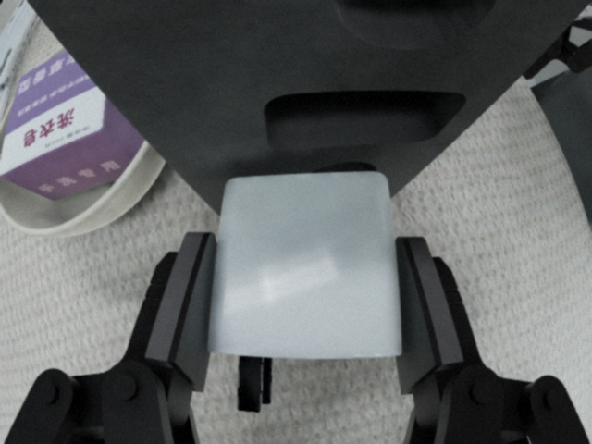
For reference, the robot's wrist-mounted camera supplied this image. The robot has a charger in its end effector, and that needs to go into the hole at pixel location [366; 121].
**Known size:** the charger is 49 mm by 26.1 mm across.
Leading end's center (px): (307, 194)
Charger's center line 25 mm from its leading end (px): (306, 271)
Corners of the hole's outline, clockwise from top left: (261, 97), (474, 94), (431, 141), (269, 152)
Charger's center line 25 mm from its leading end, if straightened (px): (317, 273)
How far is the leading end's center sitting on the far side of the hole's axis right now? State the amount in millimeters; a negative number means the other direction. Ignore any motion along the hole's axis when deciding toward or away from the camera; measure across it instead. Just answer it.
24.1
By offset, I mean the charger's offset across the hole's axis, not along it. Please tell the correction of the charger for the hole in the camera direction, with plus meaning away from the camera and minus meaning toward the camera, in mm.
-24.1 mm
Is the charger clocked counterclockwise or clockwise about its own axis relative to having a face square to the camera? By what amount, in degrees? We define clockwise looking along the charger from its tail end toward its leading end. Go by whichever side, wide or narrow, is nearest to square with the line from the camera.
5.2° counterclockwise
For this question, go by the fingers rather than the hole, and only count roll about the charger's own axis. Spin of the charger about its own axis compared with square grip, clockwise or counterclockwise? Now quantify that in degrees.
7.0° counterclockwise
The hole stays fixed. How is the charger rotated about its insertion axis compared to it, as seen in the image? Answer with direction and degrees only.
counterclockwise 7.4 degrees
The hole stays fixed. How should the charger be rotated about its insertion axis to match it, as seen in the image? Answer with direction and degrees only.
clockwise 7.4 degrees
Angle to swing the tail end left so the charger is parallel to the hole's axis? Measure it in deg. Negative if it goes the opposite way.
-5.5
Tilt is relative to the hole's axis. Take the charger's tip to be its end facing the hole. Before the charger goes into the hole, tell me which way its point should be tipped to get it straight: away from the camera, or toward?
Toward
